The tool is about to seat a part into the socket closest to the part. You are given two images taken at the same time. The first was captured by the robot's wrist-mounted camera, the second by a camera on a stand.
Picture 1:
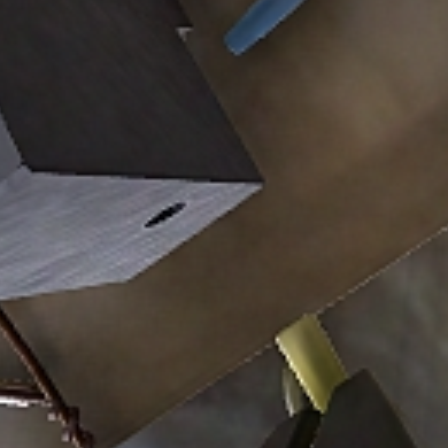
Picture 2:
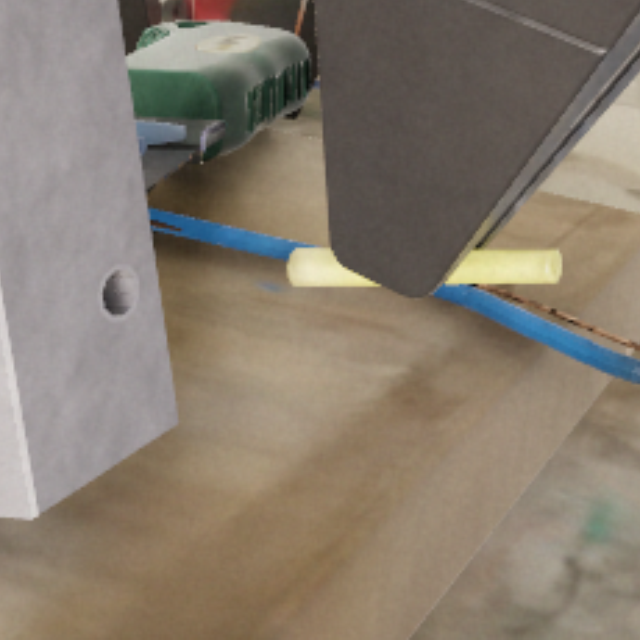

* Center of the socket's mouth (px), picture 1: (166, 214)
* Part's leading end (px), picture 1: (293, 324)
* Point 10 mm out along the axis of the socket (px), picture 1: (210, 297)
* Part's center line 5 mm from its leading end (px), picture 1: (319, 370)
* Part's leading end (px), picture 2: (298, 266)
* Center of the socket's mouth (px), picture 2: (119, 293)
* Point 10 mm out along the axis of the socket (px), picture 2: (202, 295)
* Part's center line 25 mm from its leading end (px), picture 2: (522, 266)
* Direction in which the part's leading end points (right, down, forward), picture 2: [-0.95, 0.03, 0.31]
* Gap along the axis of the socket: 17 mm
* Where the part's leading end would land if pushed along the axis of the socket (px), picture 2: (159, 264)
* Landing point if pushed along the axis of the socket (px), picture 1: (212, 179)
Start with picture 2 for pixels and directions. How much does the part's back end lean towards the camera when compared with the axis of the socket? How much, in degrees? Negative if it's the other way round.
0
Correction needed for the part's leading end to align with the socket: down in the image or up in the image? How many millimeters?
Down, 3 mm
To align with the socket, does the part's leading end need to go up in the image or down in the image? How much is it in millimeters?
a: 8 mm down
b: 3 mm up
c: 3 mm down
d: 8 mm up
c
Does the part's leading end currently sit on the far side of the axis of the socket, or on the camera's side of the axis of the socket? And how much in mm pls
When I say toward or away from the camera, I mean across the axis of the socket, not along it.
Far side, 6 mm
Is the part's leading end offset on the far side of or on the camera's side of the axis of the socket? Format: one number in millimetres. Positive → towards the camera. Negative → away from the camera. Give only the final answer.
-6
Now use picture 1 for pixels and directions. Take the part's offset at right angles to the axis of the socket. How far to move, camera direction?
3 mm away from the camera.
